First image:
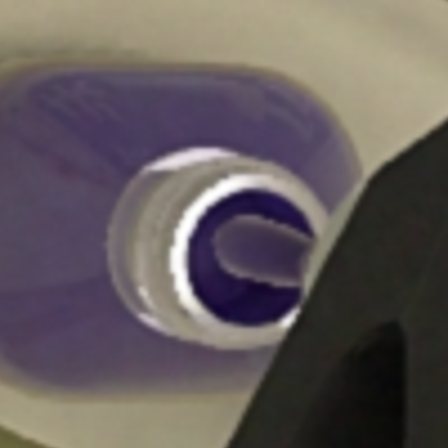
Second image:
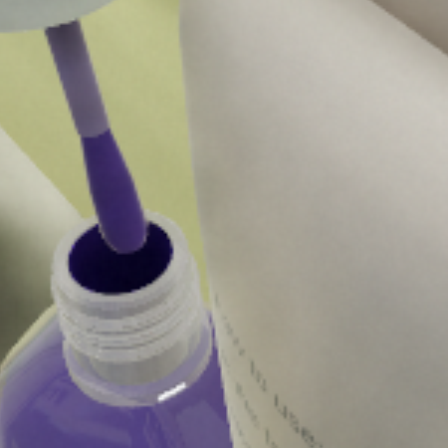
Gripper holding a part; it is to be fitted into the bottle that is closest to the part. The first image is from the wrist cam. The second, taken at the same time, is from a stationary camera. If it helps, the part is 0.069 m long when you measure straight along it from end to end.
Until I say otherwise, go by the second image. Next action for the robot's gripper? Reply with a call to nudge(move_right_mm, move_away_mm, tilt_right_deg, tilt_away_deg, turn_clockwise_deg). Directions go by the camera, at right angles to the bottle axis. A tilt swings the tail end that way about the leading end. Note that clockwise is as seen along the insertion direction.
nudge(-1.0, 2.7, 4, -8, 0)
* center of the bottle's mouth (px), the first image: [253, 257]
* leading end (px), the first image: [234, 242]
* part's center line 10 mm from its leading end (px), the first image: [301, 261]
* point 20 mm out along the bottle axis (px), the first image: [347, 283]
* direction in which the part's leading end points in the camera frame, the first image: [-0.50, -0.07, 0.87]
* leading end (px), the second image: [129, 242]
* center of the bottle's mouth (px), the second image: [119, 254]
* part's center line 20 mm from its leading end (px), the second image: [69, 51]
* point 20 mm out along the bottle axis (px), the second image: [84, 86]
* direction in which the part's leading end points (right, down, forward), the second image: [0.14, 0.78, 0.61]
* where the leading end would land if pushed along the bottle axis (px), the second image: [135, 274]
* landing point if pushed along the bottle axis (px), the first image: [217, 238]
